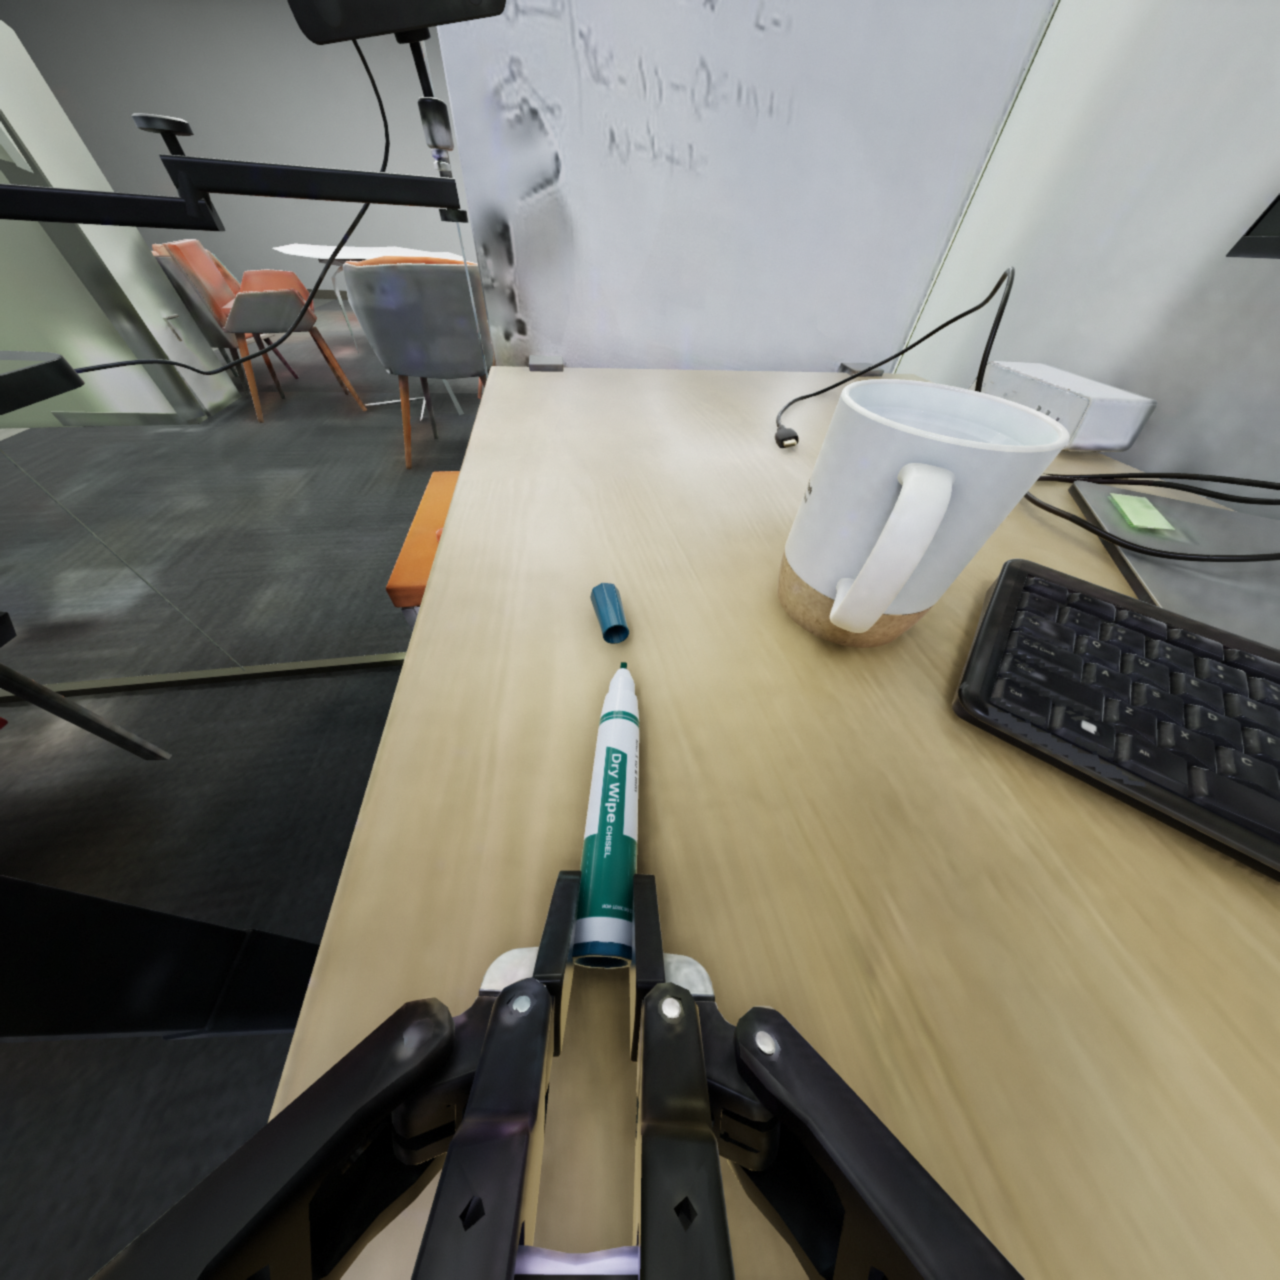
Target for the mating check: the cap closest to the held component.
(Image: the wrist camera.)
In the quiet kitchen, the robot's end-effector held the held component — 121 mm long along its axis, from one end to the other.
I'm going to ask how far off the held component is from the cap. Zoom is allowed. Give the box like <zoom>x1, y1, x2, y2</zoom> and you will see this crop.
<zoom>570, 610, 670, 710</zoom>
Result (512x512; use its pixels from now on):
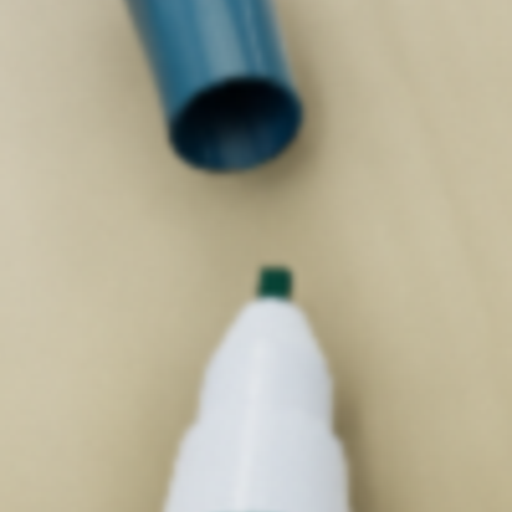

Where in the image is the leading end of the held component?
(276, 272)

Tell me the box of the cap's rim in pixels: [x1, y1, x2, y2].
[175, 79, 295, 168]

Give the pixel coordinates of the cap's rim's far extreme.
(247, 165)

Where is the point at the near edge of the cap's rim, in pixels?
(224, 82)

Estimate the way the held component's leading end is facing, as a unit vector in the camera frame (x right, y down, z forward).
[0.02, -0.67, 0.74]

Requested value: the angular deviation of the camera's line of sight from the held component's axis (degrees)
45.5

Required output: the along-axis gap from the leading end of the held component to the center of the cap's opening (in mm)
17.7

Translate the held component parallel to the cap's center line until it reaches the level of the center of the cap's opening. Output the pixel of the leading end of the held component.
(241, 148)

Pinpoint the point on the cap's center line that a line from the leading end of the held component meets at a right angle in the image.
(271, 249)

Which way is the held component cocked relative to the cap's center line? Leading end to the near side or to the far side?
Far side

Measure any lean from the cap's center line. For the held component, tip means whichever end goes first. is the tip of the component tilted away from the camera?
yes

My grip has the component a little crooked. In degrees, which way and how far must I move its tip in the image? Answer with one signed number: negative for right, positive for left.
14.2°

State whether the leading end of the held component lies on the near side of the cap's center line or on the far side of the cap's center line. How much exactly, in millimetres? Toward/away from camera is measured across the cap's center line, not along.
3.7 mm to the far side

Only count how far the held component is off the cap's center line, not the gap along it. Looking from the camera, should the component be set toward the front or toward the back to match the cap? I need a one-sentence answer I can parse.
It should be set toward the front.
